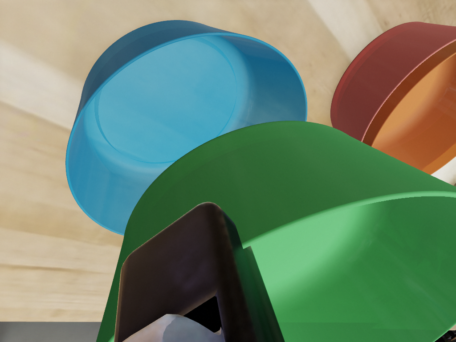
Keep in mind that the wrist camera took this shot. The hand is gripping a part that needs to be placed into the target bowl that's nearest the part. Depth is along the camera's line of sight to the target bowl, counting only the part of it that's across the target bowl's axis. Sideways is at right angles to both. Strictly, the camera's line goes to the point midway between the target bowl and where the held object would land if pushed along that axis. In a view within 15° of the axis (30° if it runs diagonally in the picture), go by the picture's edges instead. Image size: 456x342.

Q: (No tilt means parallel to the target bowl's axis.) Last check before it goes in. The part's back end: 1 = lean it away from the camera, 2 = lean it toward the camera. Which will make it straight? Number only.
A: 1
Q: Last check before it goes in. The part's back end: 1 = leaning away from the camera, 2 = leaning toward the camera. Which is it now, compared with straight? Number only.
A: 2
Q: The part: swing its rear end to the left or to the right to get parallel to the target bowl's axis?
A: Right
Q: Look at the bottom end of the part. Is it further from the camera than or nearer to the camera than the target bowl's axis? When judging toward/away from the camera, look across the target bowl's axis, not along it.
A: Nearer
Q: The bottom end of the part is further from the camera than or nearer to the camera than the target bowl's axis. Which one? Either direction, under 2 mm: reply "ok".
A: Nearer
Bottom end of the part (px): [254, 227]
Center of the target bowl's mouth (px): [200, 156]
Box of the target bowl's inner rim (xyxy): [69, 36, 303, 237]
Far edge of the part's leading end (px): [284, 282]
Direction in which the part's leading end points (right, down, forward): [-0.28, -0.62, 0.74]
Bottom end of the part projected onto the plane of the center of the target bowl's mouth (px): [205, 147]
